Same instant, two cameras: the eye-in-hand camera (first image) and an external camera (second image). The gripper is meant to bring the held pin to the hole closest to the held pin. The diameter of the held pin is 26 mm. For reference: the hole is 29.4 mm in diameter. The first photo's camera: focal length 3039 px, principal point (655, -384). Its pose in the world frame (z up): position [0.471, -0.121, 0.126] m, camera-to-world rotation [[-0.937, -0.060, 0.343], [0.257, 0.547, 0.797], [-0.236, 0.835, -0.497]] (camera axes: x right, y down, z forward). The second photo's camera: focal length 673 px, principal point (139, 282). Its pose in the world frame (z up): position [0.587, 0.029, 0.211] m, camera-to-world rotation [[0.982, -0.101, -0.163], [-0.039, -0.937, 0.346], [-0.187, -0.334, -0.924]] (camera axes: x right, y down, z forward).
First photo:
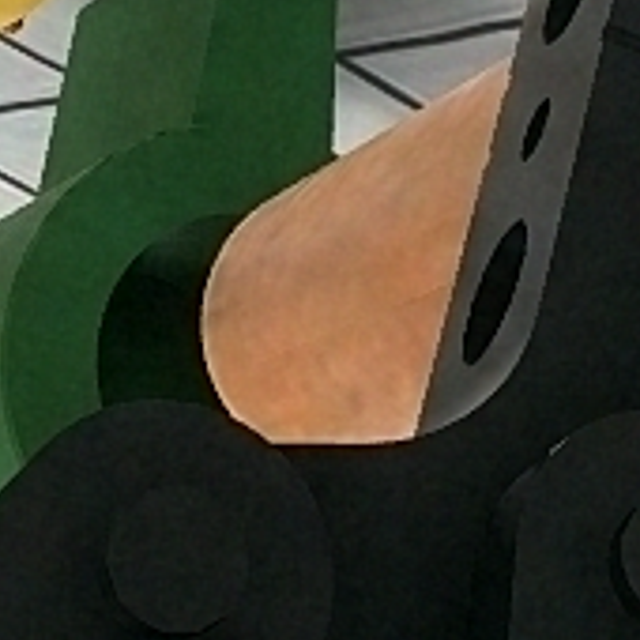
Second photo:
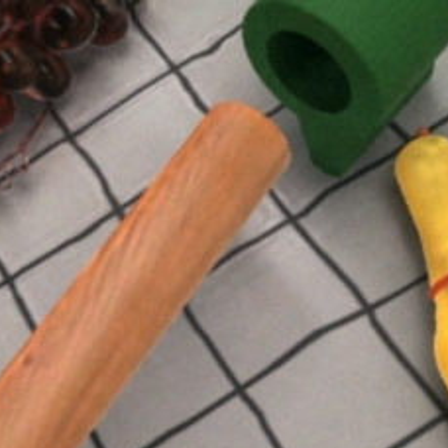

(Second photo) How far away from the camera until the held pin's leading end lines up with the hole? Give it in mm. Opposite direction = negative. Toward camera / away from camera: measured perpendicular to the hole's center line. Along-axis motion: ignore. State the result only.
0.1

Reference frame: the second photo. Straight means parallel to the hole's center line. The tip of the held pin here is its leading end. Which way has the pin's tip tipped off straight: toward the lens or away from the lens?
Away from the lens, by 8°.

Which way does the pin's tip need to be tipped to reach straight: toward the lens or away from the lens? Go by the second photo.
Toward the lens, by 8°.

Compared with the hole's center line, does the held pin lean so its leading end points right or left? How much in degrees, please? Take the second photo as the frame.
5° left

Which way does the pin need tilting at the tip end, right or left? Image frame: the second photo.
Right
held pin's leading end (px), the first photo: (338, 324)
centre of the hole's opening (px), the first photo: (239, 362)
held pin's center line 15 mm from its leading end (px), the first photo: (381, 305)
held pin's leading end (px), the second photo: (250, 135)
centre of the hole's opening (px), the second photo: (307, 73)
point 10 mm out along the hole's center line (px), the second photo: (284, 98)
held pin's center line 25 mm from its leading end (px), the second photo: (199, 202)
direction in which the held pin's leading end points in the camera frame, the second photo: [0.59, -0.77, 0.26]
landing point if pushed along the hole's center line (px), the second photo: (307, 73)
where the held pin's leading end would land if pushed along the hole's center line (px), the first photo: (238, 362)

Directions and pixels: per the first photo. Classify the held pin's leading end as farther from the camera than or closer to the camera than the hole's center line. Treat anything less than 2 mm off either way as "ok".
ok
